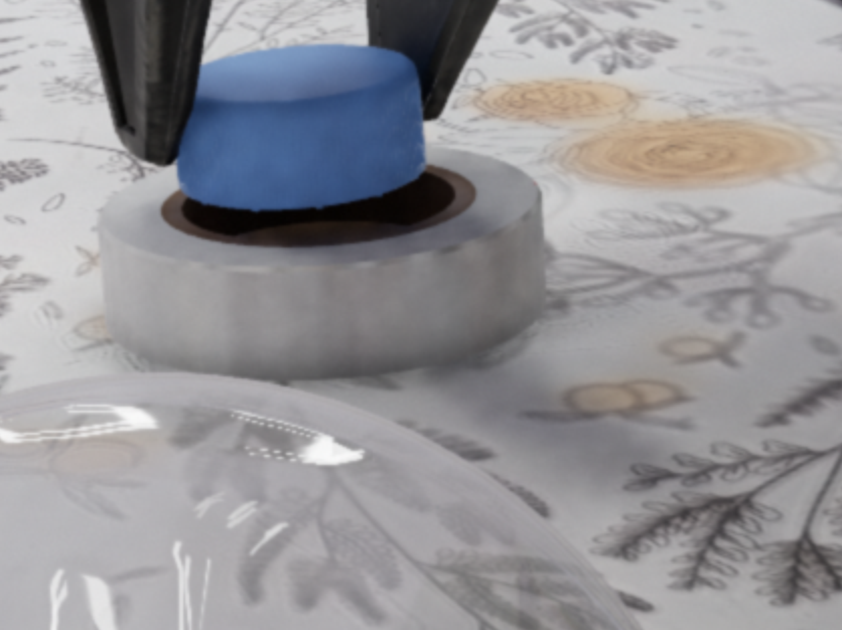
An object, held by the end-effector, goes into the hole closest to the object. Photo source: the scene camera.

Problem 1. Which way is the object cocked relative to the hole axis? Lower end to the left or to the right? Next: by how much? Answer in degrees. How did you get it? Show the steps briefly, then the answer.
Lower end at [302, 175]
10 mm back along its center line: [295, 101]
If it were straight, that would be at [297, 101]
The difference has a component of 2.0 px to the left
At about 7.71 px/mm, that's 2.0 / 7.71 = 0.3 mm
Its tail end leans asin(0.3 / 10) = 2° that way, so its lower end points to the right
Final answer: 2° right

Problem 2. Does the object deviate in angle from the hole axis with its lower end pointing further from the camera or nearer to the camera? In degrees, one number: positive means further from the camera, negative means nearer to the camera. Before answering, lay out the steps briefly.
If it were straight, the object would be seen about 74° from end-on
It's seen about 74° from end-on
Its tail end leans 74 - 74 = 0°
Final answer: 0

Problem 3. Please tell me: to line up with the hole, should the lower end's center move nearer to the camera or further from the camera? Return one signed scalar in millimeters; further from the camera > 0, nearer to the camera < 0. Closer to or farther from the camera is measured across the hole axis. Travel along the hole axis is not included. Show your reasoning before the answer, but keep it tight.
Lower end at [302, 175], hole at [317, 199]
Gap along the axis ≈ 3.3 mm
Pushed straight in, it lands at [303, 199]
Its miss has a component of 1.8 px further from the camera
Scale that way ≈ 2.13 px/mm
Offset = 1.8 / 2.13 = 0.8 mm
Final answer: -0.8

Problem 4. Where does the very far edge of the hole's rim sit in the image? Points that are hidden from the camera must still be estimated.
[315, 163]

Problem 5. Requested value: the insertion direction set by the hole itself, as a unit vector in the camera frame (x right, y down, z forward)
[0.08, 0.97, 0.25]

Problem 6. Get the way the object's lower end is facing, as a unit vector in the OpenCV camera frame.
[0.10, 0.96, 0.25]

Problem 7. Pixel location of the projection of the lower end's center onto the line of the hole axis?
[316, 175]
